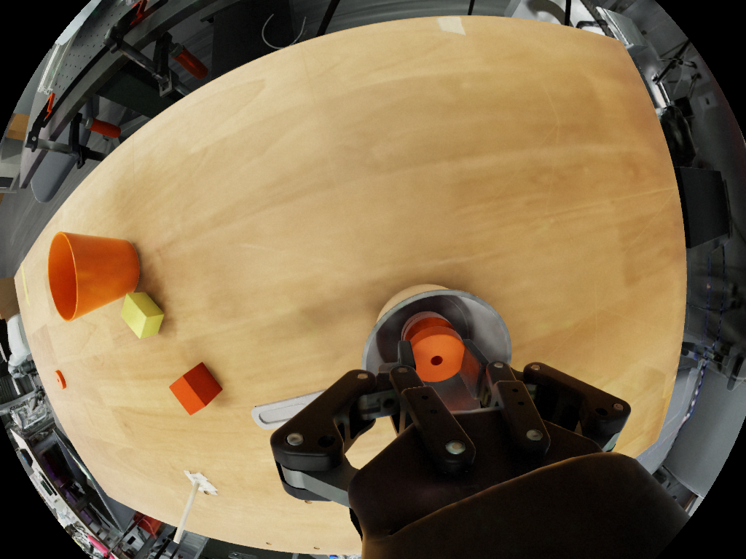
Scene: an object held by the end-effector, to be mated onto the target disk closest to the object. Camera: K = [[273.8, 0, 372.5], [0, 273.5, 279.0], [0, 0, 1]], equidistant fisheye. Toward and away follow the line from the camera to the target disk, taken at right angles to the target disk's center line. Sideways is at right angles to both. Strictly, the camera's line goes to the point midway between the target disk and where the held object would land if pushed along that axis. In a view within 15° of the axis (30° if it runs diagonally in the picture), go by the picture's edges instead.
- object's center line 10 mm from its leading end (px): (437, 360)
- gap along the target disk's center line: 12.4 mm
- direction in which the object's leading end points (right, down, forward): [0.03, -0.36, 0.93]
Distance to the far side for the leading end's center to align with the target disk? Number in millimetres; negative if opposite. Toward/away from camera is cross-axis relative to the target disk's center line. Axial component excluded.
0.2
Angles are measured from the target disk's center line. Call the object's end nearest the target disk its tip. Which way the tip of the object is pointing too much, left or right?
It points too much to the right.
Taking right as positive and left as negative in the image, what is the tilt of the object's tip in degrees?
6°
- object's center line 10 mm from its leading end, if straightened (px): (437, 356)
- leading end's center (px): (434, 350)
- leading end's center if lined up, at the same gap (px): (434, 350)
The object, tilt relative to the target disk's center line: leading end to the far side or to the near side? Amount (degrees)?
near side, 12°
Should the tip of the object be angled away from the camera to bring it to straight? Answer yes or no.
yes
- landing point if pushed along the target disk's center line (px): (431, 343)
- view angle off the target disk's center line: 23°
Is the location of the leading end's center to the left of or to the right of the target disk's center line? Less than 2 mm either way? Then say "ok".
ok
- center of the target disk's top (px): (431, 343)
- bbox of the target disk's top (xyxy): [404, 317, 457, 367]
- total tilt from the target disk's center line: 14°
